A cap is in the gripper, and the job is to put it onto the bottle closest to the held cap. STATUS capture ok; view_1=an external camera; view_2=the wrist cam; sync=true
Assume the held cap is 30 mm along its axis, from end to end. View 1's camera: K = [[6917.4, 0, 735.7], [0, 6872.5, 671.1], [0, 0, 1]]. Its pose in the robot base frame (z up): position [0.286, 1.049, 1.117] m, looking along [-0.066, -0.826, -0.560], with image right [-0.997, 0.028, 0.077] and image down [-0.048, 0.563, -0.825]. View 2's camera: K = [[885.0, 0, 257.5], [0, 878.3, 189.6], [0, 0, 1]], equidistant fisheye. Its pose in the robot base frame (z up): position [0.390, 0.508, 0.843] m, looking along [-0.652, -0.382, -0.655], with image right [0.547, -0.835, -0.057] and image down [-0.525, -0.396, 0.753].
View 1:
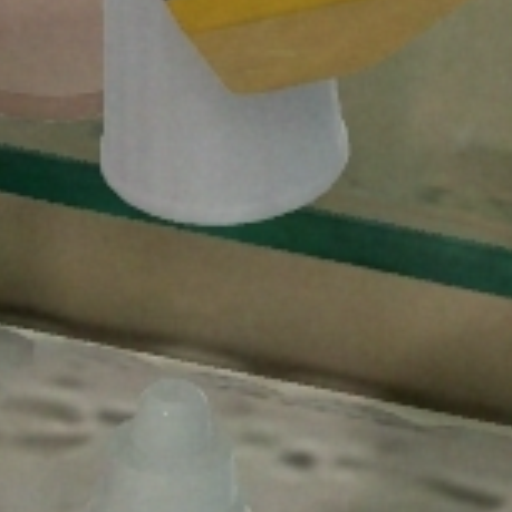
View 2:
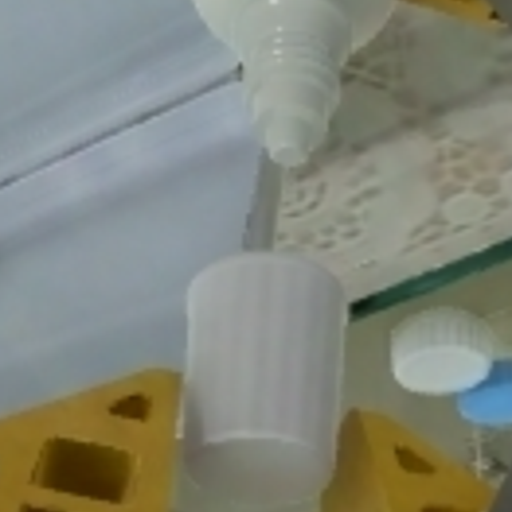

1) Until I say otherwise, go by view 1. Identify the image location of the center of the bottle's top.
(173, 390)
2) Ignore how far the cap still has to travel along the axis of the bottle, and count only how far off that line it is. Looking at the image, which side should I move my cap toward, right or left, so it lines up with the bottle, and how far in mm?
Left, 4.2 mm
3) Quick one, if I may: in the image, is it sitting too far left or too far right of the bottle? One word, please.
right
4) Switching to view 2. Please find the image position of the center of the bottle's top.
(289, 157)
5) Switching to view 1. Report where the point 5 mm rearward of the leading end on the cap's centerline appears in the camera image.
(221, 117)
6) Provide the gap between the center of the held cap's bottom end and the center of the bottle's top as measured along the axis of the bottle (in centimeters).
2.76 cm
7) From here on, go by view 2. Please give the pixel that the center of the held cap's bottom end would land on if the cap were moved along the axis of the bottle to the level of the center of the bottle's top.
(276, 171)
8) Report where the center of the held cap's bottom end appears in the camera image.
(267, 303)
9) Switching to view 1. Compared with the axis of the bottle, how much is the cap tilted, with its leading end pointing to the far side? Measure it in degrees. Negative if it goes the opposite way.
3
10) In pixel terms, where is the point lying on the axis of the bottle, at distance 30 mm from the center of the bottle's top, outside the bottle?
(183, 137)
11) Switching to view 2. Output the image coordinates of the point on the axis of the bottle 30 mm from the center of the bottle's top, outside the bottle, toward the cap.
(281, 304)
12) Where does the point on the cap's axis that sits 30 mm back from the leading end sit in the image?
(258, 475)
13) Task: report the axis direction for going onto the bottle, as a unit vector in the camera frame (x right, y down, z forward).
[0.06, -0.75, 0.66]
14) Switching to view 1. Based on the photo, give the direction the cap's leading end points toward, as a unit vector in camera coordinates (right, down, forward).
[0.02, 0.79, 0.61]
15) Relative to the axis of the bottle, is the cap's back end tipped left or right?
Left
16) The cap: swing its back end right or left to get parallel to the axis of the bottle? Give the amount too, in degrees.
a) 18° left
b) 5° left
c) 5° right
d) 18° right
c
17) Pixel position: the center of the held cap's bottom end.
(225, 159)
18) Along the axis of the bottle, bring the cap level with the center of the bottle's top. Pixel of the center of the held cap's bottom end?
(215, 391)
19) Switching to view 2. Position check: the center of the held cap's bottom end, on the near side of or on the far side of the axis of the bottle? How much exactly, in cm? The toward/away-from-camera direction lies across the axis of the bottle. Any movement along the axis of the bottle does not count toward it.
Far side, 0.37 cm
